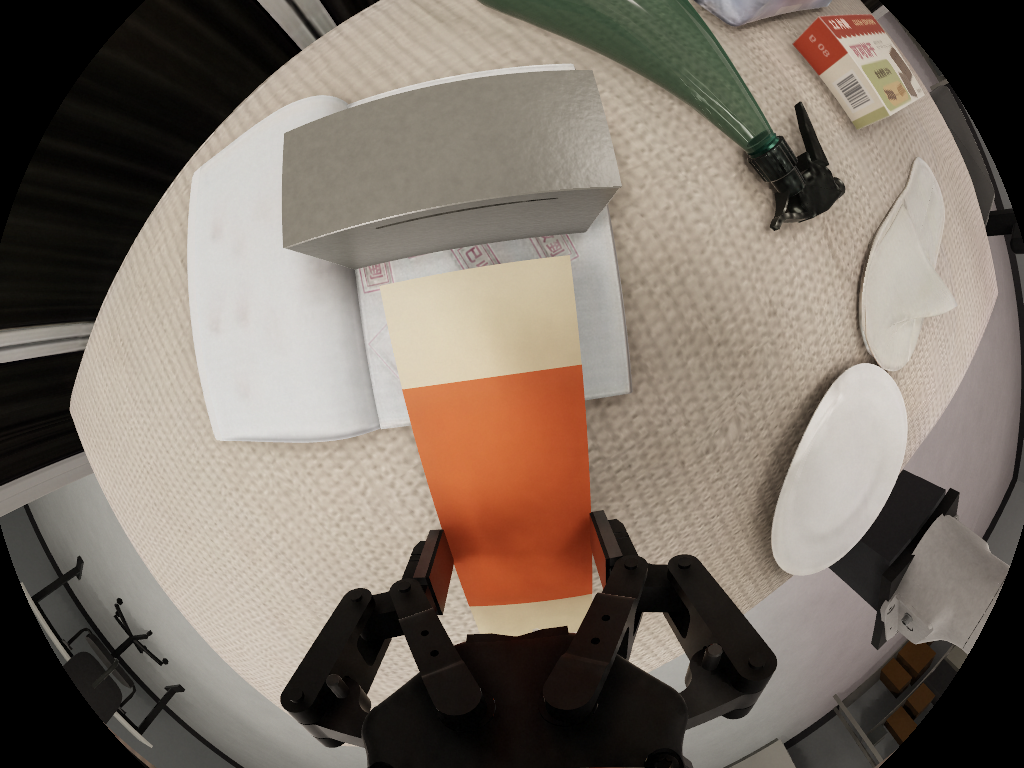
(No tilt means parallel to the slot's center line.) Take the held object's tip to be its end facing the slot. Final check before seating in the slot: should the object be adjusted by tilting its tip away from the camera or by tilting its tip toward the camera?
It should be adjusted by tilting its tip 10° away from the camera.
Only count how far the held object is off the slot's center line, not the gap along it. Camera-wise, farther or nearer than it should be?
Nearer
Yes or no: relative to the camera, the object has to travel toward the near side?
No
